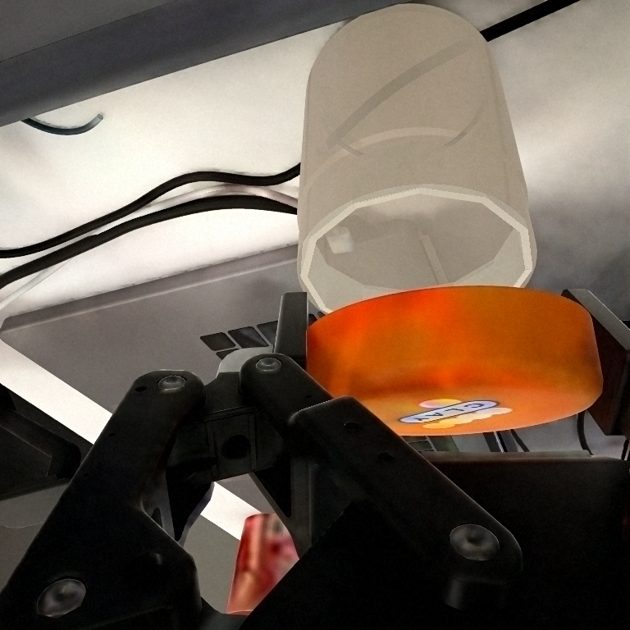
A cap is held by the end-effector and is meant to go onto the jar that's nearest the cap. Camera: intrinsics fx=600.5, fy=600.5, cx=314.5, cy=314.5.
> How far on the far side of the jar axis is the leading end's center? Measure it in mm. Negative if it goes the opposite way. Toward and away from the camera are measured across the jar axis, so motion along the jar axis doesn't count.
-1.5

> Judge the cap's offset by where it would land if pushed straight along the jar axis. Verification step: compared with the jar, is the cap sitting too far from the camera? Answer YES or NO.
NO

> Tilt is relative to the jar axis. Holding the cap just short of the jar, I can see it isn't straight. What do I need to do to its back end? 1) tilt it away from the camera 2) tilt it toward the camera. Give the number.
2

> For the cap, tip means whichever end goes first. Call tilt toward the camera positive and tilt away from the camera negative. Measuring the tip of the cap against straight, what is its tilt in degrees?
+15°
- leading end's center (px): [440, 339]
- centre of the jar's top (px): [414, 272]
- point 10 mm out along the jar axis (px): [416, 301]
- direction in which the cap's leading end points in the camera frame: [-0.01, -0.94, 0.35]
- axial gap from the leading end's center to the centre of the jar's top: 24.1 mm
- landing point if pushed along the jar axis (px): [432, 267]
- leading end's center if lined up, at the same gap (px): [419, 344]
